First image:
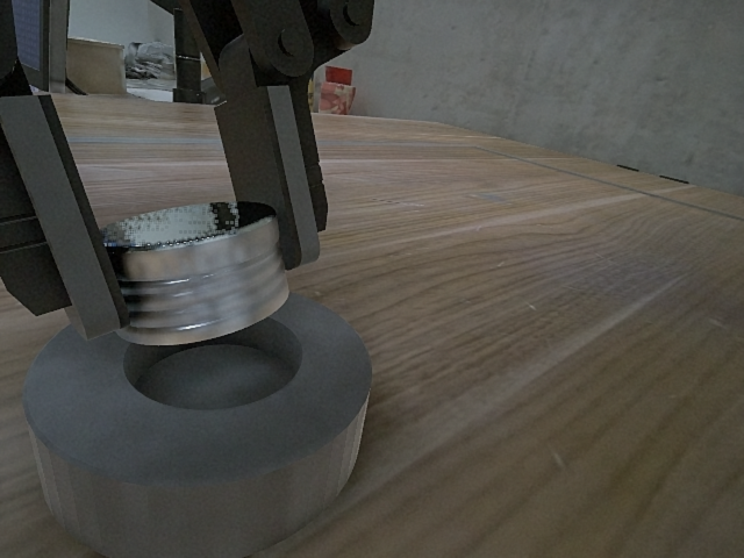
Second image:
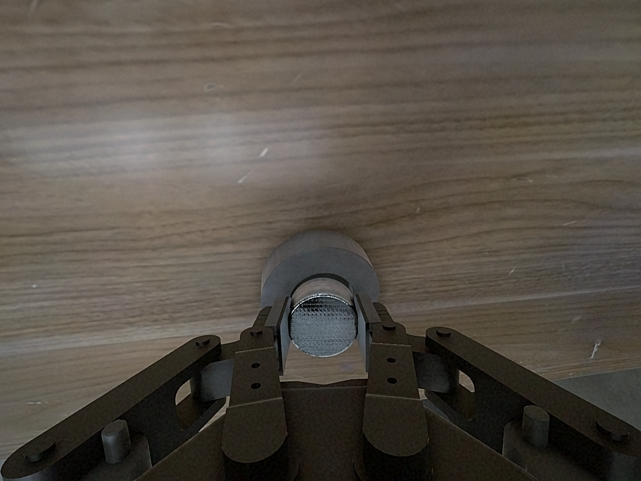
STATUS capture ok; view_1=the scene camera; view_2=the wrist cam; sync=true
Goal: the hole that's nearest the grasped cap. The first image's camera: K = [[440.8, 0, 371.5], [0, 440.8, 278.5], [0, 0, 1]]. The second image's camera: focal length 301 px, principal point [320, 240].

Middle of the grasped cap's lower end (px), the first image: [206, 303]
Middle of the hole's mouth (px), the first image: [218, 351]
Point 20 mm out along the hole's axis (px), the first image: [219, 269]
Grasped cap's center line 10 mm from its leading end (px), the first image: [195, 259]
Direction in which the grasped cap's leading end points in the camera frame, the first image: [0.08, 0.93, 0.36]
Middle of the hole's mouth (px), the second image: [321, 299]
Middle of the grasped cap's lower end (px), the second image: [322, 307]
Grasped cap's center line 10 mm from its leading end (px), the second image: [322, 317]
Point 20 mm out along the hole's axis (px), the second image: [327, 324]
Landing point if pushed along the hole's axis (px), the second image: [319, 295]
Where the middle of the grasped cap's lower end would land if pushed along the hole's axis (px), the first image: [206, 344]
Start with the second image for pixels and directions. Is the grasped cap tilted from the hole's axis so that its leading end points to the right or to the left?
Right
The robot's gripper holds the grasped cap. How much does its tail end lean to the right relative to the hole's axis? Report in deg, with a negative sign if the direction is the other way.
-5
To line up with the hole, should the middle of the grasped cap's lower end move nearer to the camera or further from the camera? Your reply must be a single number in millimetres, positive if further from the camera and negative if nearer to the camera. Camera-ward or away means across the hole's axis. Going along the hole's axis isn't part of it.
+4
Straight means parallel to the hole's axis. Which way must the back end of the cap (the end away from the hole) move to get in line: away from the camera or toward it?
Away from the camera
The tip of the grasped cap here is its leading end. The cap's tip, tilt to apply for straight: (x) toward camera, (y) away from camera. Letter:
x
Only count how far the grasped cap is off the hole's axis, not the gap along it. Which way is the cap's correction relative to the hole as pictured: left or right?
Right
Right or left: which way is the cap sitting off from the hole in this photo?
left
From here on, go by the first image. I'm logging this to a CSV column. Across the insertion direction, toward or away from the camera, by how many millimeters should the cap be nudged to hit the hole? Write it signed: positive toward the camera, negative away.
3
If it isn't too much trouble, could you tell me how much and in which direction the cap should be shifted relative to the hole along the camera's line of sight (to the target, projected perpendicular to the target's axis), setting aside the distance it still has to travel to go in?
3 mm toward the camera
